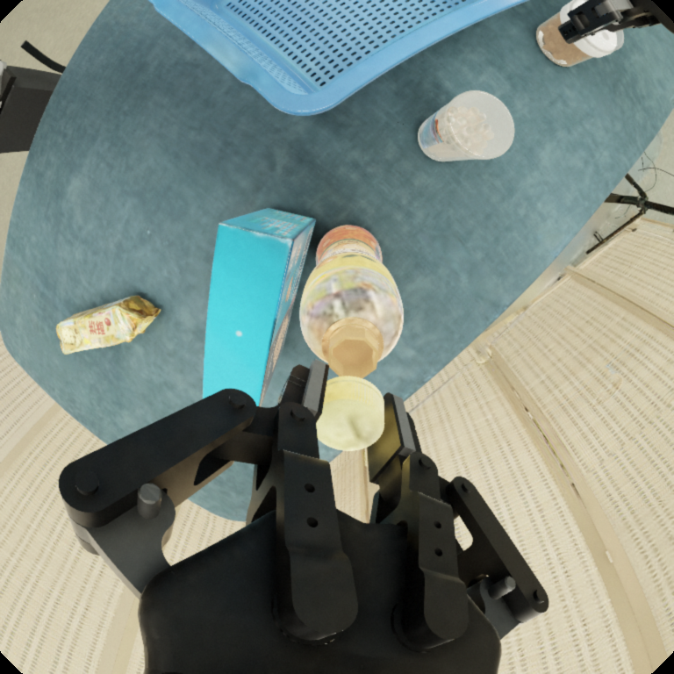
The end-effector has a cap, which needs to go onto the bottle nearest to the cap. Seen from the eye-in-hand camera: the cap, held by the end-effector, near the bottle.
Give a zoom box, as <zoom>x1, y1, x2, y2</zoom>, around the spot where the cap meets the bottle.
<zoom>290, 330, 430, 470</zoom>
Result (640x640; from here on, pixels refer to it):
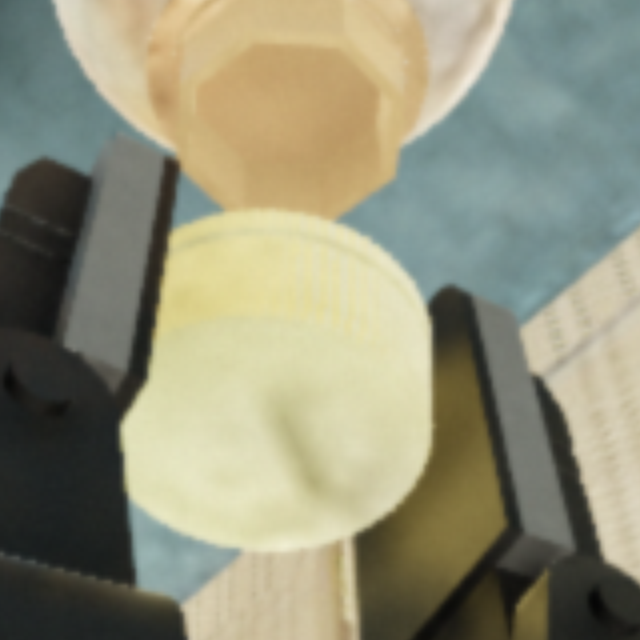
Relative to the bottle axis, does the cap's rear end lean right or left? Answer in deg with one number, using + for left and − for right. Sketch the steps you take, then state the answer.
Leading end at (268, 340)
10 mm back along its center line: (262, 412)
If it were straight, that would be at (267, 411)
The difference has a component of 5.6 px left
At about 11.33 px/mm, that's 5.6 / 11.33 = 0.5 mm
Its rear end leans asin(0.5 / 10) = 3° that way, so its leading end points right
Answer: 3
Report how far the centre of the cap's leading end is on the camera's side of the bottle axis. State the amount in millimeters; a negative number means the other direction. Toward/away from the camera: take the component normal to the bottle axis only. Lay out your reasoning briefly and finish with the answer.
Leading end at (268, 340), bottle at (289, 131)
Gap along the axis ≈ 23.3 mm
Pushed straight on, it lands at (270, 204)
Its miss has a component of 72.5 px farther from the camera
Scale that way ≈ 8.01 px/mm
Offset = 72.5 / 8.01 = 9.1 mm
Answer: -9.1
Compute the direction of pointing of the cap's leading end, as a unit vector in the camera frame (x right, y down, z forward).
[0.09, -0.46, 0.88]
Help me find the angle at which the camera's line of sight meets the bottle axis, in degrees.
31
